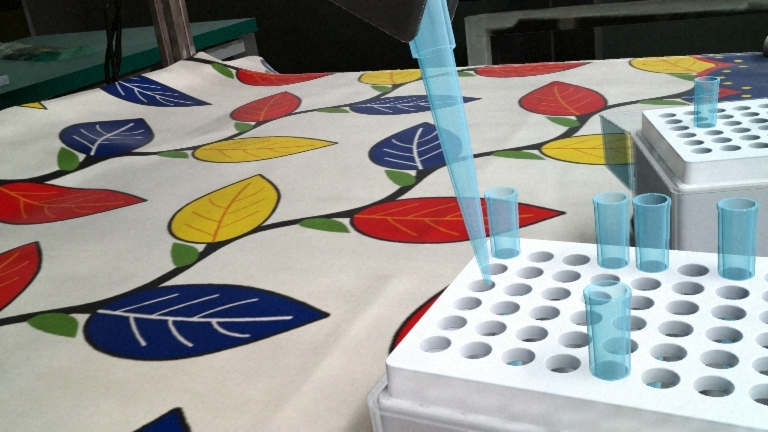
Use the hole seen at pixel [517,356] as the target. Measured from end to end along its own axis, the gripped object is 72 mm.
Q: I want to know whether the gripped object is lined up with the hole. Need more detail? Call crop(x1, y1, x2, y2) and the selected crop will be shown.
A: crop(270, 82, 620, 432)
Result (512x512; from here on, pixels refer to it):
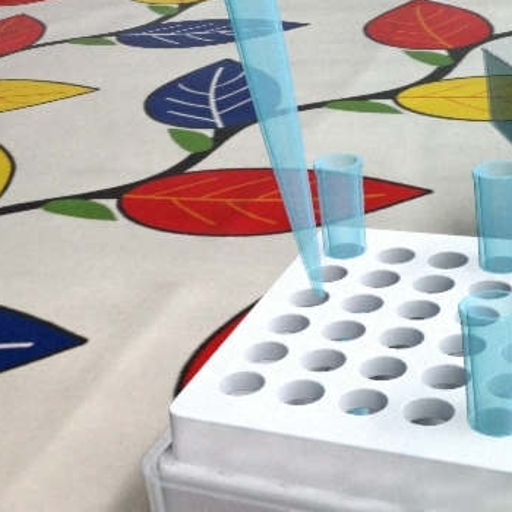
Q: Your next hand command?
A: Tilt the gripped object's tail end 7 degrees to the right, pivoting on its bottom. Shift the gripped object 5.2 mm to the right and 2.4 mm away from the viewer. Then push it straight in.
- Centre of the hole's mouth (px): [362, 400]
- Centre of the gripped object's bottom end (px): [319, 295]
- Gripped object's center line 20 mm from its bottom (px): [291, 173]
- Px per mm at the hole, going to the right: 6.4
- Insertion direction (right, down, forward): [0.12, 0.92, 0.36]
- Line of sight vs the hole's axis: 58 degrees
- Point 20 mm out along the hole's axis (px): [353, 287]
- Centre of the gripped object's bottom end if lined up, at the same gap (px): [353, 285]
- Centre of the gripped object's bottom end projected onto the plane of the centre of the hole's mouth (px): [329, 410]
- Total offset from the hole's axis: 5.7 mm
